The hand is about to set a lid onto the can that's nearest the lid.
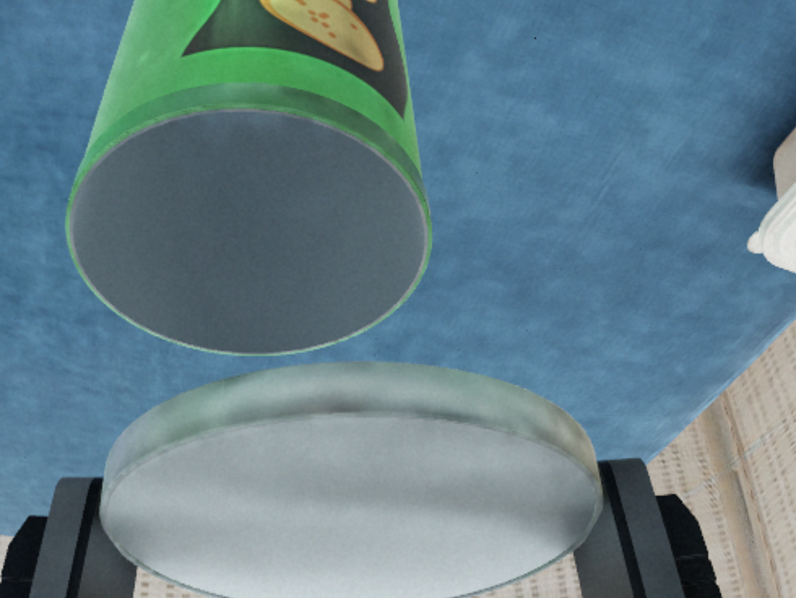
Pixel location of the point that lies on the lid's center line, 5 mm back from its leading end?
[352, 530]

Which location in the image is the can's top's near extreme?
[241, 103]

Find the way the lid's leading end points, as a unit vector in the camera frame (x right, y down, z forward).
[-0.04, -0.80, 0.60]

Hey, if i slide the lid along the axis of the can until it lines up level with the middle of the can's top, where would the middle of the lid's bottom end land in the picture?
[341, 235]

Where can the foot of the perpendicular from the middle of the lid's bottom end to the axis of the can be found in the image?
[234, 510]

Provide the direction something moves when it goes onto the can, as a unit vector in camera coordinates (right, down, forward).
[-0.05, -0.80, 0.60]

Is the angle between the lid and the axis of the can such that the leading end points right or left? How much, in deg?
Right, 1°

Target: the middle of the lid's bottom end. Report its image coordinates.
[351, 497]

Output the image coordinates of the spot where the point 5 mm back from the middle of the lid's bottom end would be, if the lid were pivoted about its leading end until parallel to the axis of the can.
[352, 530]

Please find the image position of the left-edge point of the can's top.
[67, 250]

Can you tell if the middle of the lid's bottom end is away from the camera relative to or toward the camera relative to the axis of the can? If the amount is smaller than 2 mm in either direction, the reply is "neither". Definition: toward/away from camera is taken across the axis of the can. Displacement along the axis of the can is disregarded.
Toward

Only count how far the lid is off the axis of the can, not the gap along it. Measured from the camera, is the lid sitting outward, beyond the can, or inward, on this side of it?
Inward

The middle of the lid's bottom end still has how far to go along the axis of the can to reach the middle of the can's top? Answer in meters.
0.051 m

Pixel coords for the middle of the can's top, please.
[247, 251]

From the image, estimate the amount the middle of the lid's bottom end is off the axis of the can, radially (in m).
0.018 m
